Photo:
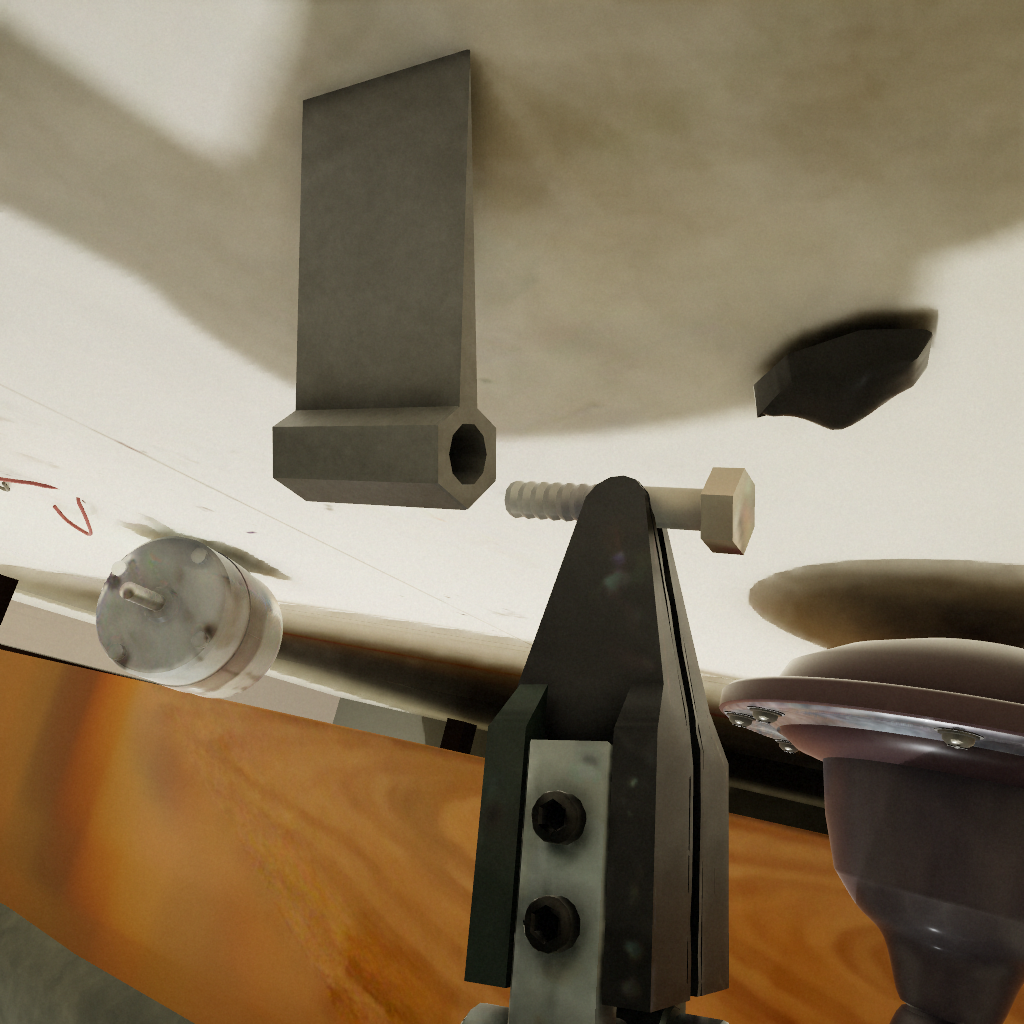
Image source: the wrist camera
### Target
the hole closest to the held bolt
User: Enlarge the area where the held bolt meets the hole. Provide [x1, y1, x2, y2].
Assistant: [350, 270, 740, 660]
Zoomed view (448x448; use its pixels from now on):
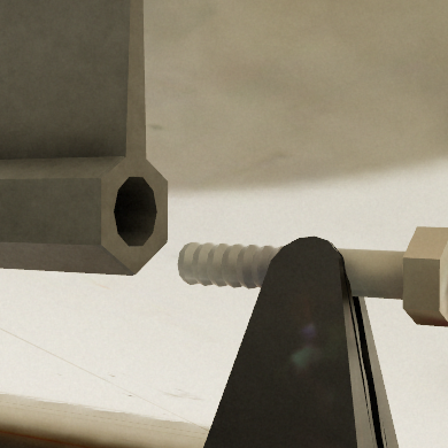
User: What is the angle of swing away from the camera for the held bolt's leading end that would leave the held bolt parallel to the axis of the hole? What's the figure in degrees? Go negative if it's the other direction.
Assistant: 4
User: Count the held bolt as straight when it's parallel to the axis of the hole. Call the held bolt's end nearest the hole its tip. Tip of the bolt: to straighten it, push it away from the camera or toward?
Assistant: Away
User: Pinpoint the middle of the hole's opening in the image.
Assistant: [136, 211]
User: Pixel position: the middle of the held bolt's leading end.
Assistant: [187, 262]
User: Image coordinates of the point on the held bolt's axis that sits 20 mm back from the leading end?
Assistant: [336, 271]
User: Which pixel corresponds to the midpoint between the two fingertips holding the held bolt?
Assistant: [318, 235]
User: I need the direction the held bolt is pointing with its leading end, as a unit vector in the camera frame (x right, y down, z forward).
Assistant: [-0.86, -0.06, 0.51]
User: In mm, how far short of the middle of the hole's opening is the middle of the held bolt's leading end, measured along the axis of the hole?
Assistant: 8 mm
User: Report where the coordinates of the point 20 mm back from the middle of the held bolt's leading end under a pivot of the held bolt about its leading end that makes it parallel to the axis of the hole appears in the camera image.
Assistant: [332, 269]
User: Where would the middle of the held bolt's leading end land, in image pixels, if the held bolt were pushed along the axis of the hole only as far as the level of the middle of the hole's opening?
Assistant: [134, 260]
